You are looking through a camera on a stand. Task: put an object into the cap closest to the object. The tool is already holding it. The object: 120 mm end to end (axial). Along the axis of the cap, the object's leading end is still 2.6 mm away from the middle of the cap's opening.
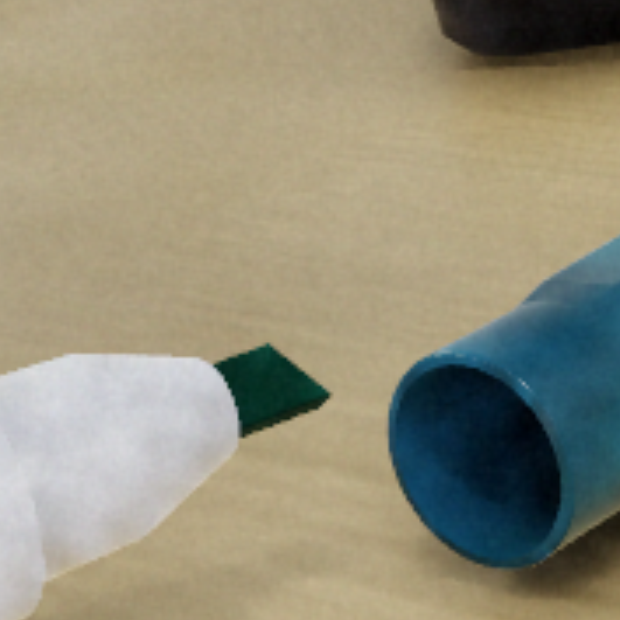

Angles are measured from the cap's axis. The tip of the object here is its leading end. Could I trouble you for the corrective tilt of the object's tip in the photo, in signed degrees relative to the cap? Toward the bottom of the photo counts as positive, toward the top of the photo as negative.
-6°
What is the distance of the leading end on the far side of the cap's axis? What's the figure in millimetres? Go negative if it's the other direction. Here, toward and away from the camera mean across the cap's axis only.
6.5
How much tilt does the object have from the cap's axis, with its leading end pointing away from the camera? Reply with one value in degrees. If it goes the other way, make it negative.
-12
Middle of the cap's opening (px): (476, 463)
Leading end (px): (315, 383)
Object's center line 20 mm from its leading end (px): (46, 485)
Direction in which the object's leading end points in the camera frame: [0.81, -0.33, 0.47]
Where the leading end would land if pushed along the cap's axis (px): (341, 369)
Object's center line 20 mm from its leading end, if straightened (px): (94, 499)
